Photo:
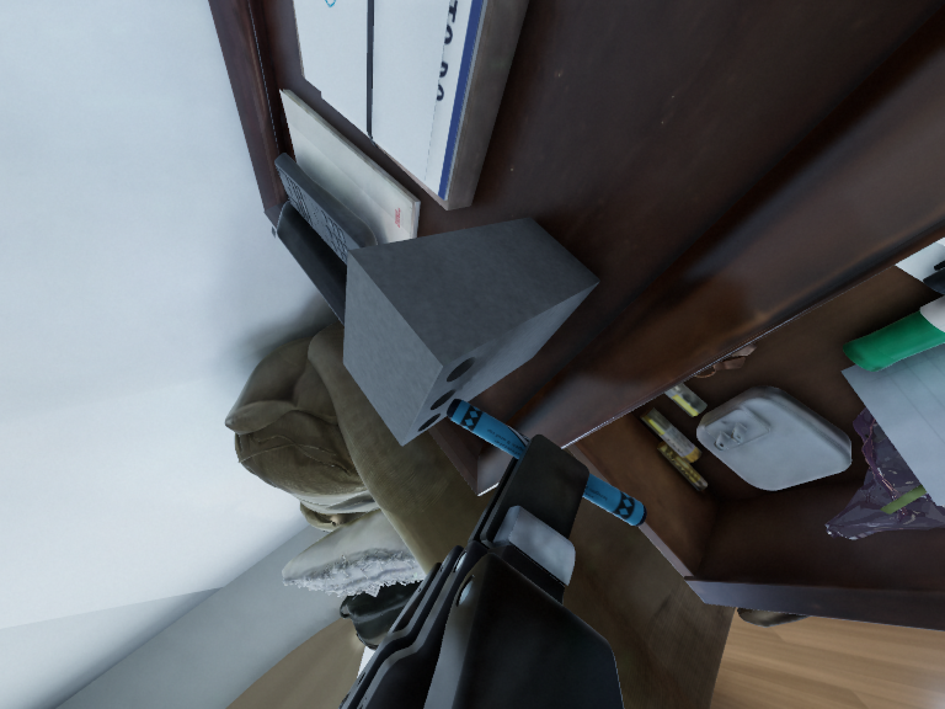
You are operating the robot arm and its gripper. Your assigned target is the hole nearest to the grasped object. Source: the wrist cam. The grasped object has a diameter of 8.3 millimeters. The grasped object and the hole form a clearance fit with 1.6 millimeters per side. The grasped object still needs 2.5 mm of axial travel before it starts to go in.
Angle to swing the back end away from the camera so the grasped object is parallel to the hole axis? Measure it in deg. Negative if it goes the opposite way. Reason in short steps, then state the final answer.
If it were straight, the grasped object would be seen about 80° from end-on
It's seen about 88° from end-on
Its back end leans 88 - 80 = 8° away from the camera, so its leading end points towards the camera
=> -8
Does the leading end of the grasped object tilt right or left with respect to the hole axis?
Left
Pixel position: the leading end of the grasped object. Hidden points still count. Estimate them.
(449, 405)
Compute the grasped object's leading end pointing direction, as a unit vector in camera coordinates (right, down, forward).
[-0.87, -0.49, 0.06]
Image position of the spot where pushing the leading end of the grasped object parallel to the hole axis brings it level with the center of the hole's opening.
(444, 400)
